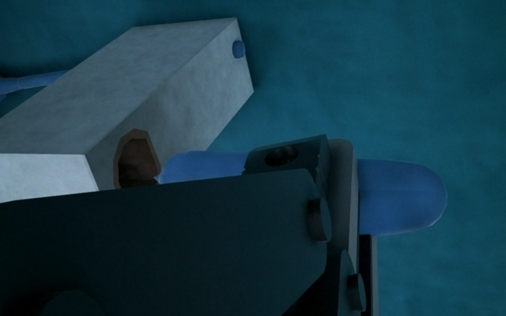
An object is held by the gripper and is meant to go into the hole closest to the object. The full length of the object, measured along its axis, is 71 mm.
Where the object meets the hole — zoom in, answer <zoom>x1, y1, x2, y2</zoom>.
<zoom>40, 90, 210, 260</zoom>
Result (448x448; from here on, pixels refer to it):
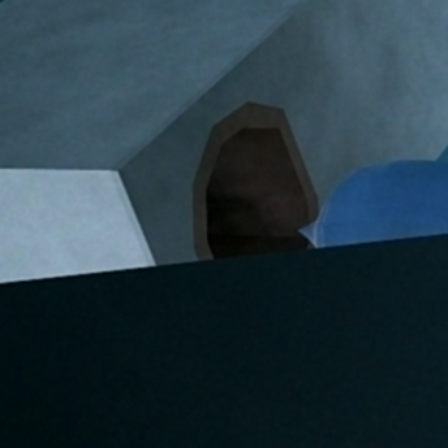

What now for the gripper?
Swing the object's rear end 3.3° up in the image and 5.7° farther from the camera, pivoting on its leading end. Move the object 0.0017 m up in the image and 0.0041 m farther from the camera. Then slide it straight in.
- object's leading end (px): [297, 230]
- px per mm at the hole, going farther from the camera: 6.0
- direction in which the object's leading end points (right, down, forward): [-0.86, -0.07, 0.51]
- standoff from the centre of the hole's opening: 0.0072 m
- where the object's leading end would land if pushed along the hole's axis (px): [235, 228]
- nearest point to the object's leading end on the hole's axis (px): [322, 213]
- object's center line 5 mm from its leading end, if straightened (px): [343, 231]
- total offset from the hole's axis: 0.0044 m
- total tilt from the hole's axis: 6.6°
